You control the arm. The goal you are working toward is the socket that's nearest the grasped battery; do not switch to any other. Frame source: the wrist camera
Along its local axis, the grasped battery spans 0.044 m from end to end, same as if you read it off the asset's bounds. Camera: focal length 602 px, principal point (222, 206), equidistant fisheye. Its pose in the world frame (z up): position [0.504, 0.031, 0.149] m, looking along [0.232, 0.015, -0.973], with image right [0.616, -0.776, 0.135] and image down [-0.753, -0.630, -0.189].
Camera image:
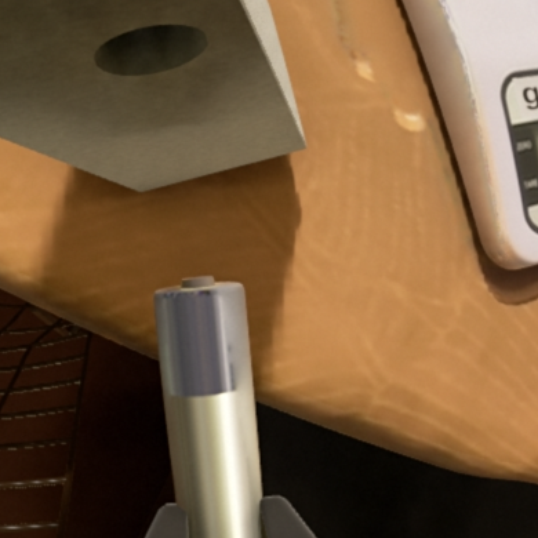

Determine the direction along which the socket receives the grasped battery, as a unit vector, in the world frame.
[0.63, 0.77, 0.00]

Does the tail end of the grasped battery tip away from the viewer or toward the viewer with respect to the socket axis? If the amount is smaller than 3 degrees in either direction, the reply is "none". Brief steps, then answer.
If it were straight, the grasped battery would be seen about 87° from end-on
It's seen about 93° from end-on
Its tail end leans 93 - 87 = 6° away from the viewer, so its leading end points toward the viewer
Answer: Away

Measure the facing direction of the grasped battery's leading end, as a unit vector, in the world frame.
[0.71, 0.70, 0.12]

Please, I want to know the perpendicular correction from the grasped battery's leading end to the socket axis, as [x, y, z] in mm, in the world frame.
[0.0, 0.0, 0.4]
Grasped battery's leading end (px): (197, 277)
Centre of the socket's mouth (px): (151, 51)
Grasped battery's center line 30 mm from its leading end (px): (220, 519)
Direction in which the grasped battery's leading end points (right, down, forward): [-0.09, -0.99, 0.06]
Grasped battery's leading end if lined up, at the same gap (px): (197, 277)
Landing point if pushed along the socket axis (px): (151, 52)
